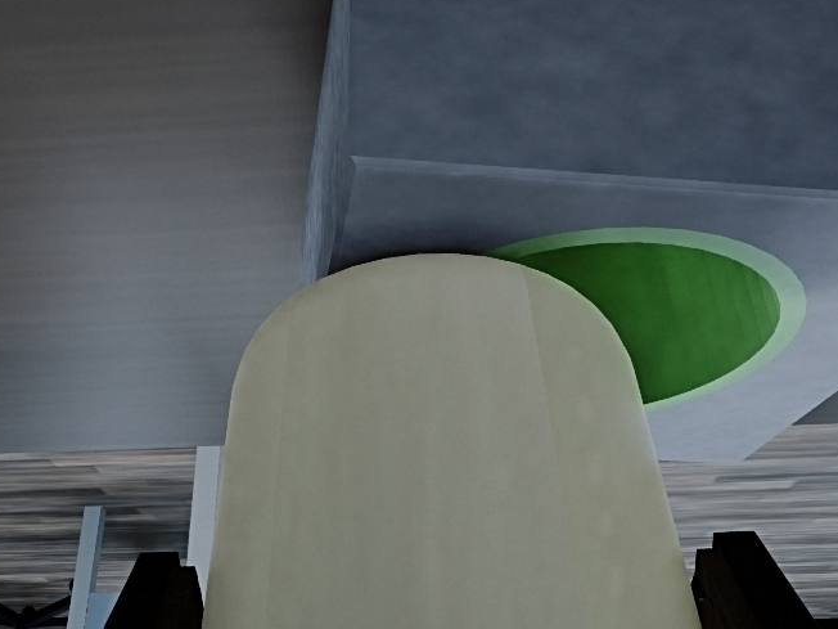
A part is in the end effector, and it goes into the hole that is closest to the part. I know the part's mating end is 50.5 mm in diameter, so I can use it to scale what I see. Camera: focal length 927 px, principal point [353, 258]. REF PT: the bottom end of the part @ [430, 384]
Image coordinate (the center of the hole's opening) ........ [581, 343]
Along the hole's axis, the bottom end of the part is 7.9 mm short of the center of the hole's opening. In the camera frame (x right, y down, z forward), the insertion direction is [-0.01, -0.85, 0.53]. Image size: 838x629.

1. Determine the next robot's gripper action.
Tilt the part's rear end 13 deg away from the viewer, pivoting on its leading end. Move the part 2.06 cm to the right and 0.82 cm away from the viewer. Then slide it straight in.

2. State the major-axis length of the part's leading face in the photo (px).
384

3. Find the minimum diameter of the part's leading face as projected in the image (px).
238

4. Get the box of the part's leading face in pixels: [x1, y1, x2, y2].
[239, 246, 623, 487]

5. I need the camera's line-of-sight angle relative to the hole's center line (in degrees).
64

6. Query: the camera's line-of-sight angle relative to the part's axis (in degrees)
52

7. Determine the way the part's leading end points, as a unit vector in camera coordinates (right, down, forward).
[0.01, -0.70, 0.72]

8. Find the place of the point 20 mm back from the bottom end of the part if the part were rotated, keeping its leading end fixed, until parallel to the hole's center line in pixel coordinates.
[438, 539]

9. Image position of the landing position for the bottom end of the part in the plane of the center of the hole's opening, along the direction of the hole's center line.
[427, 330]
